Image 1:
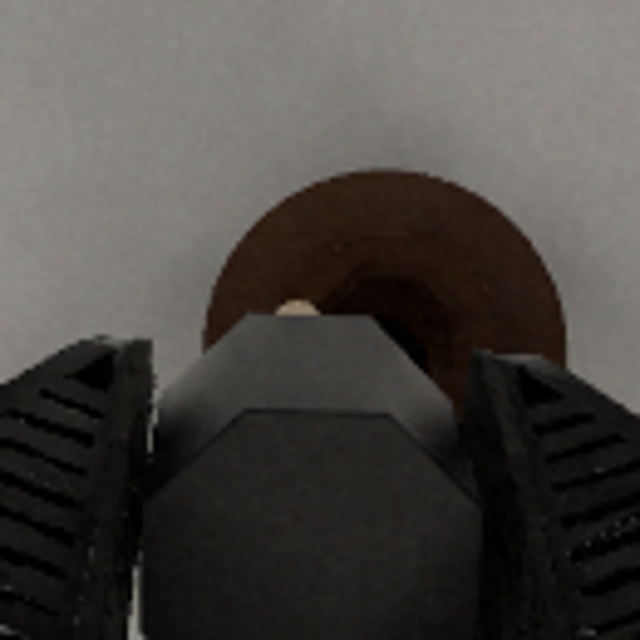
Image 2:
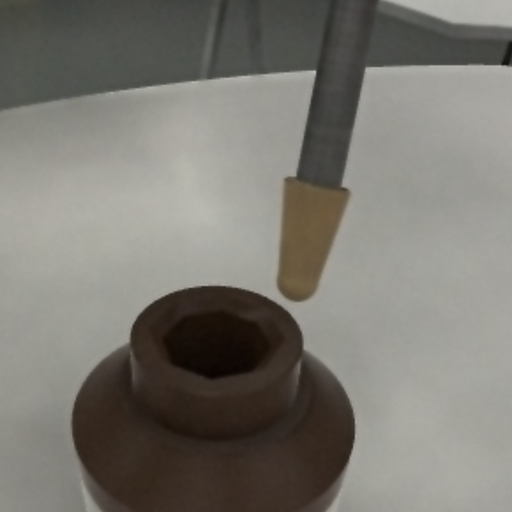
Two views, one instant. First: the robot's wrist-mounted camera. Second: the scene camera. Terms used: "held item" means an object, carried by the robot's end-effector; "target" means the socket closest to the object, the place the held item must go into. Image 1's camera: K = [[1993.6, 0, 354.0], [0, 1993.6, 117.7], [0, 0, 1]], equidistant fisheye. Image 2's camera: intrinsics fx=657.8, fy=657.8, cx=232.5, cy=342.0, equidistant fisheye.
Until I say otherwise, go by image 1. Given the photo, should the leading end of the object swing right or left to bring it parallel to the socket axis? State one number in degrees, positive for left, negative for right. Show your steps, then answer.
Leading end at [297, 319]
50 mm back along its center line: [305, 480]
If it were straight, that would be at [299, 256]
The difference has a component of 7.5 px right
At about 13.71 px/mm, that's 7.5 / 13.71 = 0.5 mm
Its upper end leans asin(0.5 / 50) = 1° that way, so its leading end points left
So: -1
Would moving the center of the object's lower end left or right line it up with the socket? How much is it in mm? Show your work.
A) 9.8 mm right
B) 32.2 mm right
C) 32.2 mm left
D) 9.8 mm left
Leading end at [297, 319], socket at [392, 338]
Gap along the axis ≈ 9.3 mm
Pushed straight in, it lands at [296, 327]
Its miss has a component of 95.9 px left
Scale that way ≈ 9.78 px/mm
Offset = 95.9 / 9.78 = 9.8 mm
So: A
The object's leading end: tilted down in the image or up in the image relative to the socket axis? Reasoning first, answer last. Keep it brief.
Leading end at [297, 319]
50 mm back along its center line: [305, 480]
If it were straight, that would be at [299, 256]
The difference has a component of 221.9 px down in the image
At about 13.64 px/mm, that's 221.9 / 13.64 = 16.3 mm
Its upper end leans asin(16.3 / 50) = 19° that way, so its leading end points up in the image
So: up
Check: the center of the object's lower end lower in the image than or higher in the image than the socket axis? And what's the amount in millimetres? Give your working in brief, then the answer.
Leading end at [297, 319], socket at [392, 338]
Gap along the axis ≈ 9.3 mm
Pushed straight in, it lands at [296, 327]
Its miss has a component of 10.5 px up in the image
Scale that way ≈ 9.73 px/mm
Offset = 10.5 / 9.73 = 1.1 mm
So: higher, 1.1 mm
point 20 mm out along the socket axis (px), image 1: [403, 320]
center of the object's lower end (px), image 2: [293, 300]
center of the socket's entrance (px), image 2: [216, 333]
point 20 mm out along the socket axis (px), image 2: [222, 190]
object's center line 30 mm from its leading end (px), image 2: [348, 32]
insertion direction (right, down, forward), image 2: [-0.05, 0.77, 0.63]
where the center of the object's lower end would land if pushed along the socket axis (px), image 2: [285, 363]
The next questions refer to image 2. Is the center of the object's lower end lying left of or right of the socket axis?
right
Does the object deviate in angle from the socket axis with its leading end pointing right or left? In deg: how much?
left, 6°
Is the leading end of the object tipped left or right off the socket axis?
left
